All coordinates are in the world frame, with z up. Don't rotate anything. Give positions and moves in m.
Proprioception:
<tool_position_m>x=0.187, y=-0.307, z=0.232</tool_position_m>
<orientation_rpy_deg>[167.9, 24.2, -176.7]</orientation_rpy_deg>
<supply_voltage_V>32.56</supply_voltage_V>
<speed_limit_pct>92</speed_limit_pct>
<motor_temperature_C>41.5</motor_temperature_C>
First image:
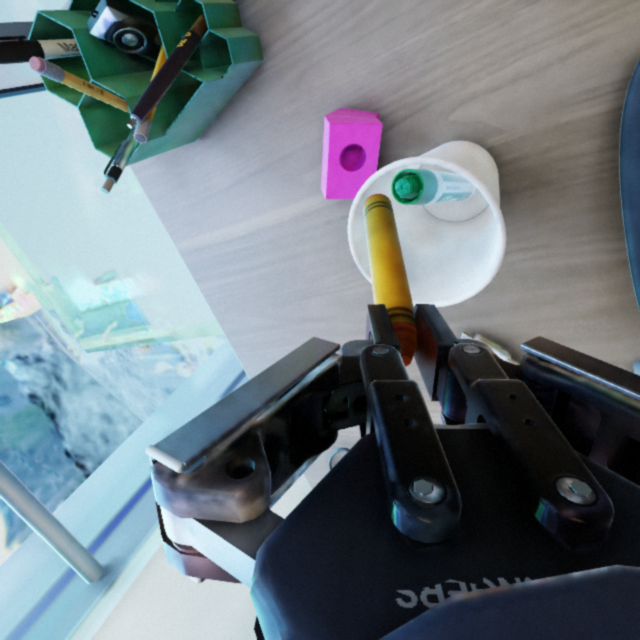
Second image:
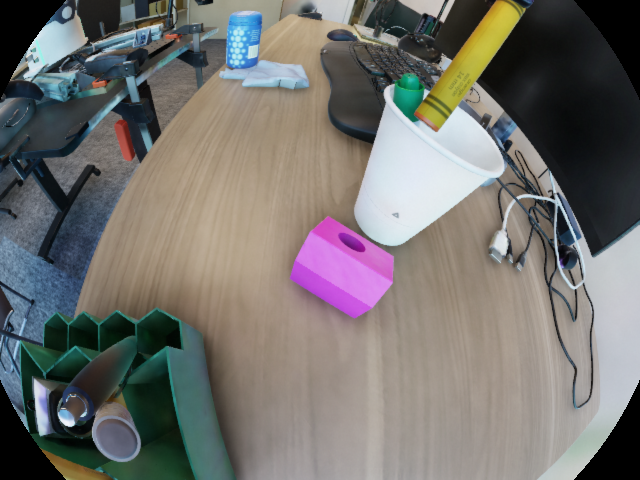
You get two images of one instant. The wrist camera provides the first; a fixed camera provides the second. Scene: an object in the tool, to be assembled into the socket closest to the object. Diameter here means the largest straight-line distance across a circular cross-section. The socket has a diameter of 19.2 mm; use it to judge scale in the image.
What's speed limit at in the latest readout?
92%

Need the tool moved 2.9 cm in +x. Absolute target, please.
x=0.216, y=-0.307, z=0.232
